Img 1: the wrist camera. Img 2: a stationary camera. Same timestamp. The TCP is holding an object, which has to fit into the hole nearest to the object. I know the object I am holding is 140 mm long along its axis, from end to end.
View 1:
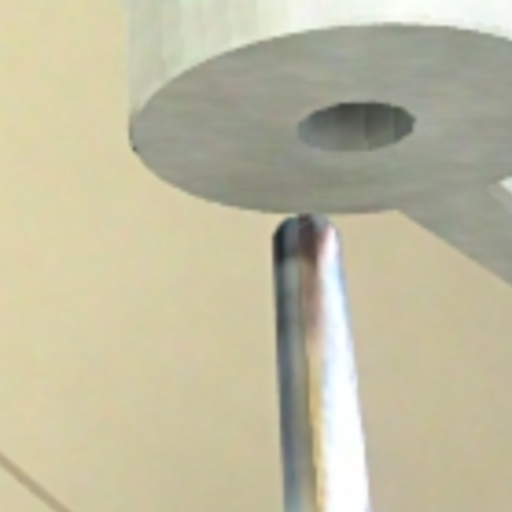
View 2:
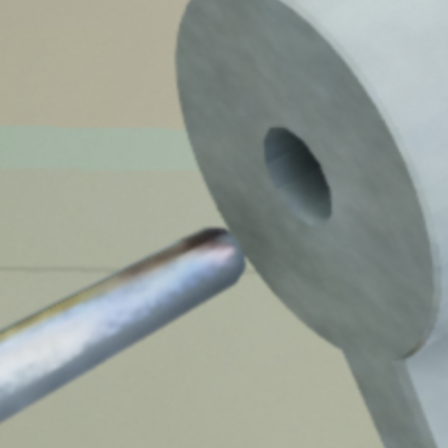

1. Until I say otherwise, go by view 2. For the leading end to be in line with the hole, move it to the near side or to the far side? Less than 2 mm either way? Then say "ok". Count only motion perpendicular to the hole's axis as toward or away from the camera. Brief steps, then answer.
View 2: leading end at [234, 247], hole at [297, 176]
View 1: leading end at [304, 220], hole at [355, 127]
Let g be the gap along the axis, d the offset away from view 2's camera, and s the offset downward in view 2
s ≈ 3.5 mm
In view 2 it looks 9.6 mm out along the axis: 0.89 g + 0.45 d = 9.6
In view 1 it looks -5.9 mm across the axis (right is positive): -0.78 d + 0.62 s = -5.9
Solving: g = 5.6 mm, d = 10.3 mm
=> near side
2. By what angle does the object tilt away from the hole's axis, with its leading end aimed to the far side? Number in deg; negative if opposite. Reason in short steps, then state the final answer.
If it were straight, the object would be seen about 66° from end-on
It's seen about 66° from end-on
Its back end leans 66 - 66 = 0°
=> 0
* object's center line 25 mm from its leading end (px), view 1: [322, 458]
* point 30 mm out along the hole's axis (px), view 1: [379, 419]
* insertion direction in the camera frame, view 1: [-0.03, -0.92, 0.39]
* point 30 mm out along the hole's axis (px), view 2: [50, 307]
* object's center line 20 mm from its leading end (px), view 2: [76, 334]
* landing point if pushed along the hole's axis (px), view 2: [275, 225]
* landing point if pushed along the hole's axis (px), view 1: [300, 170]
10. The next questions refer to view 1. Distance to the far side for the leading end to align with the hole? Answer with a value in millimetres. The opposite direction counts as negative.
-9.3
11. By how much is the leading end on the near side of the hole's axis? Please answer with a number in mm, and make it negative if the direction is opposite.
-9.3
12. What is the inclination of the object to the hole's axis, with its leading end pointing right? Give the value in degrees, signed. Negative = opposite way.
0
